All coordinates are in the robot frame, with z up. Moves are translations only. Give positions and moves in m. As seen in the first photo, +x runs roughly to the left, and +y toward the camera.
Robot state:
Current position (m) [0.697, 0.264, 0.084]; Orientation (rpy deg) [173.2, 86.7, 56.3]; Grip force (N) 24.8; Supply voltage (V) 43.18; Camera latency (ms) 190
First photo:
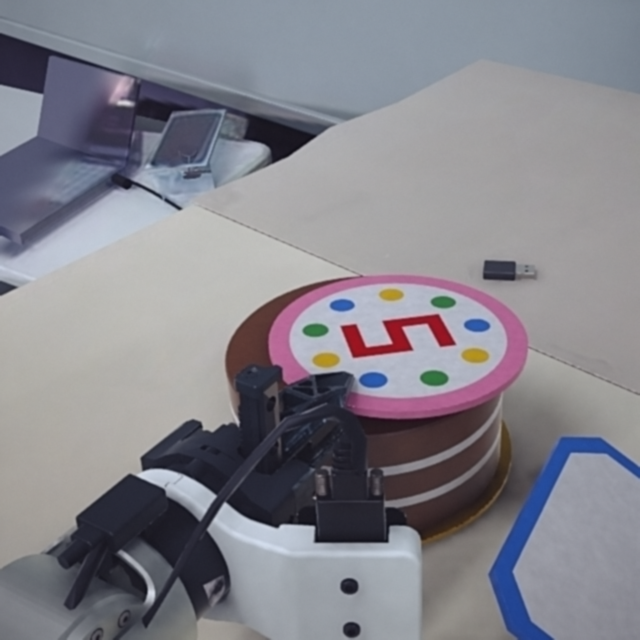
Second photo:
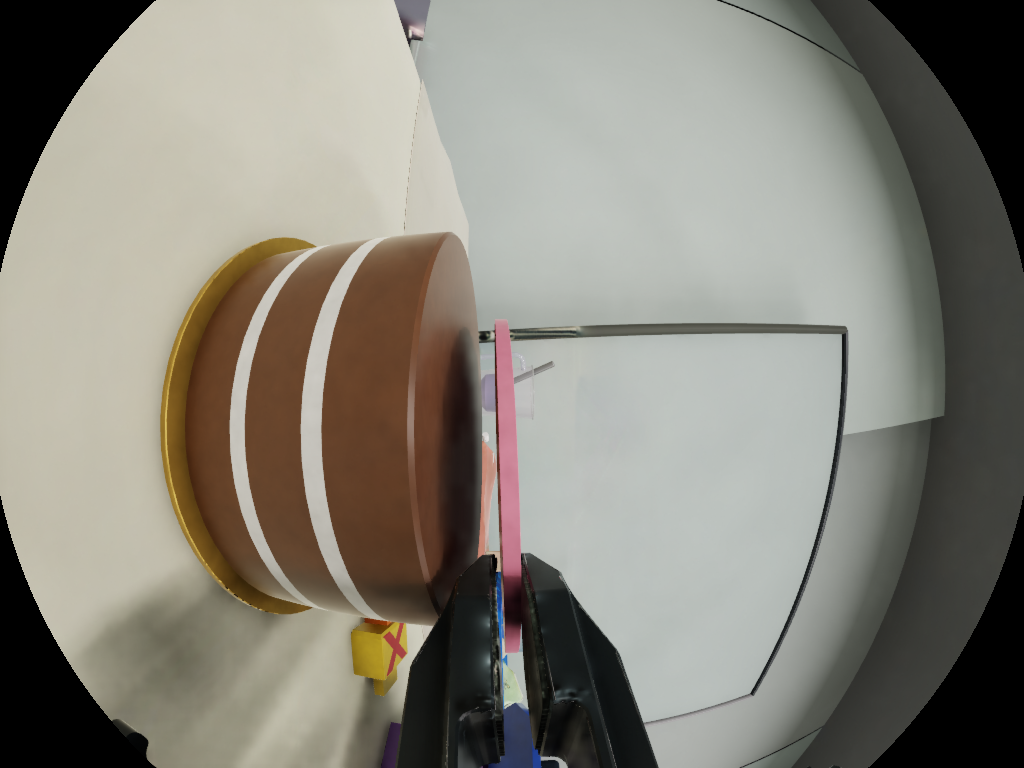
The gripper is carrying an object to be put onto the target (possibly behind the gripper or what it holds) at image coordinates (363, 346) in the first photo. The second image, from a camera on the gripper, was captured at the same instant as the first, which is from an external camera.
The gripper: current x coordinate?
0.697
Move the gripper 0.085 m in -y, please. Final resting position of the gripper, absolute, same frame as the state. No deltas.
[0.697, 0.179, 0.084]
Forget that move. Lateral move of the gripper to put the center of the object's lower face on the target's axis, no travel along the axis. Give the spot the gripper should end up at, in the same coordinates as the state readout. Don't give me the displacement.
[0.715, 0.251, 0.084]
